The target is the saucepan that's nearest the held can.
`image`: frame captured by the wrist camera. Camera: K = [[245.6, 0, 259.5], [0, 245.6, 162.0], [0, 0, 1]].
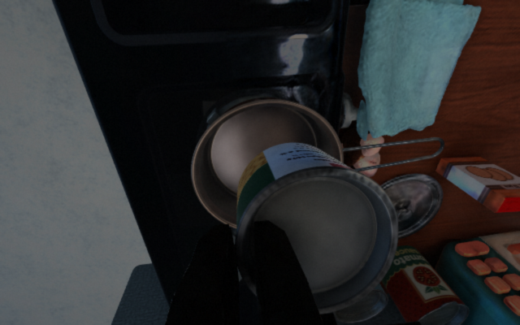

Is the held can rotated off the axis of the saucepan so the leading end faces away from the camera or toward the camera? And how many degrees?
14° away
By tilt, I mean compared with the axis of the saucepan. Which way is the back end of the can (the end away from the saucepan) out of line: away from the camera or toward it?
Toward it
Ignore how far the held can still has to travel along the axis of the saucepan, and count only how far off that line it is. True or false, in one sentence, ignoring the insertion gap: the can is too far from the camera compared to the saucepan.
True, it is too far from the camera.
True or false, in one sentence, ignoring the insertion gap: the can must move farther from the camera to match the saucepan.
False, it must not move farther from the camera.
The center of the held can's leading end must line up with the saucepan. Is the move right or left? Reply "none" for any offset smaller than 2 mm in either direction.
Left
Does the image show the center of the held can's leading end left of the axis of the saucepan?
No
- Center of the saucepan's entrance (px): (269, 175)
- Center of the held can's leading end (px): (290, 194)
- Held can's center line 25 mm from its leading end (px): (300, 213)
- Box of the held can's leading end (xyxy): [237, 142, 342, 242]
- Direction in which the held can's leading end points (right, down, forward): [-0.08, -0.25, 0.96]
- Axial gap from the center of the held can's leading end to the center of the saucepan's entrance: 11.8 mm
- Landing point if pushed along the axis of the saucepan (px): (287, 184)
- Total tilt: 14°
